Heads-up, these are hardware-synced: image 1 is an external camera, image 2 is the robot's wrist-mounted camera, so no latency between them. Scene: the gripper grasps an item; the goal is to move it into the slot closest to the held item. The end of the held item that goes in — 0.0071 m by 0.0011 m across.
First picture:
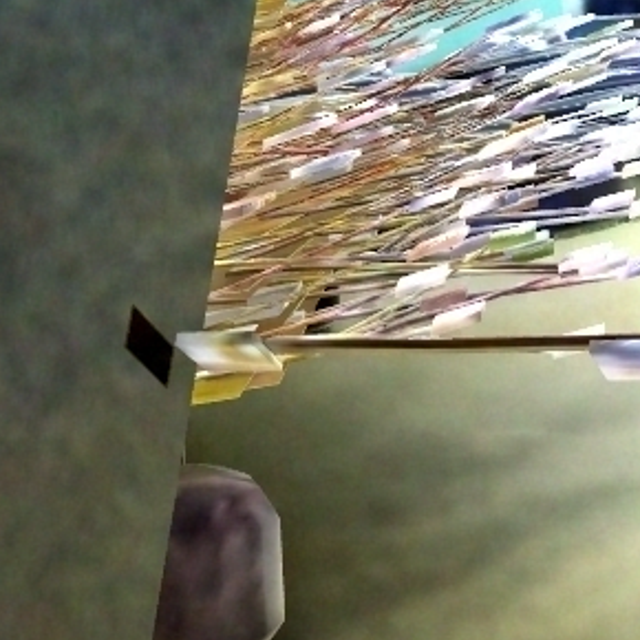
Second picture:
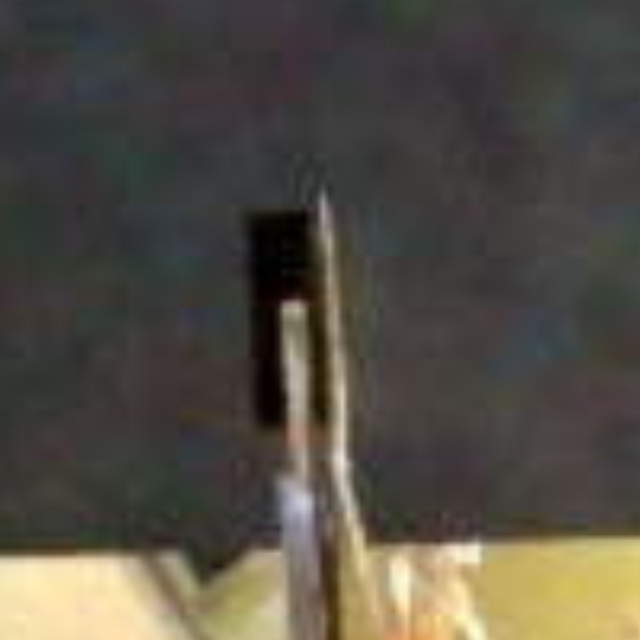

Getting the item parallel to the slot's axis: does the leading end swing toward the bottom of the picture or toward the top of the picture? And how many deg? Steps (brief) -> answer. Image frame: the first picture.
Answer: Leading end at (192, 352)
30 mm back along its center line: (566, 350)
If it were straight, that would be at (572, 357)
The difference has a component of 7.6 px toward the top of the picture
At about 13.42 px/mm, that's 7.6 / 13.42 = 0.6 mm
Its tail end leans asin(0.6 / 30) = 1° that way, so its leading end points toward the bottom of the picture
So: 1 degree up
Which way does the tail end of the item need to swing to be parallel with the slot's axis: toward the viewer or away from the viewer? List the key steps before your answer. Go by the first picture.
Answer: If it were straight, the item would be seen about 70° from end-on
It's seen about 66° from end-on
Its tail end leans 70 - 66 = 4° toward the viewer, so its leading end points away from the viewer
So: Away
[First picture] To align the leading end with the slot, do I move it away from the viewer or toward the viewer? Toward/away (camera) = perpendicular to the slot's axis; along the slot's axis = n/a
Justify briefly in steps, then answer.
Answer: The first picture: leading end at (192, 352), slot at (150, 347)
The second picture: leading end at (297, 379), slot at (289, 322)
Let g be the gap along the axis, d the offset away from the first picture's camera, and s the offset downward in the first picture
s ≈ 0.4 mm
In the first picture it looks 3.2 mm out along the axis: 0.94 g + 0.35 d = 3.2
In the second picture it looks 2.5 mm out along the axis: 0.23 g + 0.94 d + 0.26 s = 2.5
Solving: g = 2.7 mm, d = 1.9 mm
So: Toward
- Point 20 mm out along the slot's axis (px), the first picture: (403, 350)
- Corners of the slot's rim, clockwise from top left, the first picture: (133, 306), (172, 347), (166, 386), (126, 347)
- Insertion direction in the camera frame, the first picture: [-0.99, 0.01, 0.12]
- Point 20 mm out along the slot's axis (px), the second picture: (299, 441)
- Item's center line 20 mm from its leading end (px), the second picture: (304, 470)
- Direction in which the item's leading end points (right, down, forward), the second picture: [-0.04, -0.37, 0.93]
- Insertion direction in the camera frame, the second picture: [-0.05, -0.44, 0.90]
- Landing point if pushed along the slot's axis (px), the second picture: (296, 365)
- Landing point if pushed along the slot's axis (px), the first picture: (159, 352)
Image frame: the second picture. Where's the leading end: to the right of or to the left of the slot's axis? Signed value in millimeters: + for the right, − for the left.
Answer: 0.3
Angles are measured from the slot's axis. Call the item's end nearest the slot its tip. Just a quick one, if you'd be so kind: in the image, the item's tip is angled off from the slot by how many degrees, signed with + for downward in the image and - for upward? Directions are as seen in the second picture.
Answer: +4°
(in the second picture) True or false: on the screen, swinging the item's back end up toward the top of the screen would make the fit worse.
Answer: True
